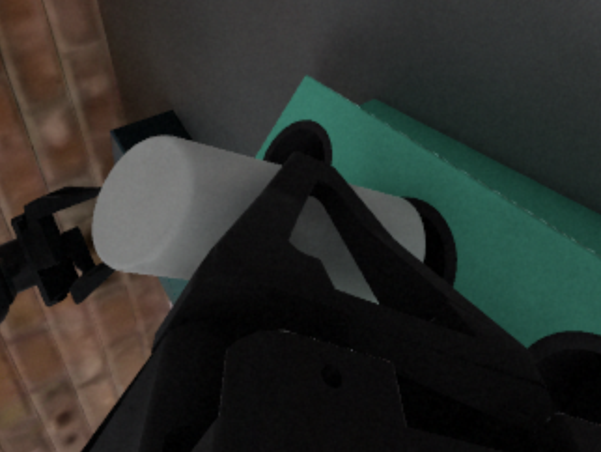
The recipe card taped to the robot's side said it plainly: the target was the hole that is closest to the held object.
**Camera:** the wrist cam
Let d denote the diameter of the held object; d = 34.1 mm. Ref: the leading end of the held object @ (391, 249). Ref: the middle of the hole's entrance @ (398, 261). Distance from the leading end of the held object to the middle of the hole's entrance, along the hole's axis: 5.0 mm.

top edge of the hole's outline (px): (410, 209)
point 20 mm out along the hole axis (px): (364, 251)
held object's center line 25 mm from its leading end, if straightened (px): (345, 235)
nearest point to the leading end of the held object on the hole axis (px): (390, 258)
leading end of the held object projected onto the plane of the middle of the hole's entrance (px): (399, 251)
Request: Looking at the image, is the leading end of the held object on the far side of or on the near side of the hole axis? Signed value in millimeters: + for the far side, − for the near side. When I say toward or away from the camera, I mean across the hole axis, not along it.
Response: +0.6
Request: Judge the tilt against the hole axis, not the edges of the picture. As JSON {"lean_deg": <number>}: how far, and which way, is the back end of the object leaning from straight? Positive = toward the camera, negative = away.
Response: {"lean_deg": -15}
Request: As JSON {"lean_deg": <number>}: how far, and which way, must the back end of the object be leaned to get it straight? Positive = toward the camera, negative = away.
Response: {"lean_deg": 15}
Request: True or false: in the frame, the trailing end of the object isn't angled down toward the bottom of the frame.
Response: False
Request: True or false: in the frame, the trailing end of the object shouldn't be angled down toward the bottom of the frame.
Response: True
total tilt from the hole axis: 16°
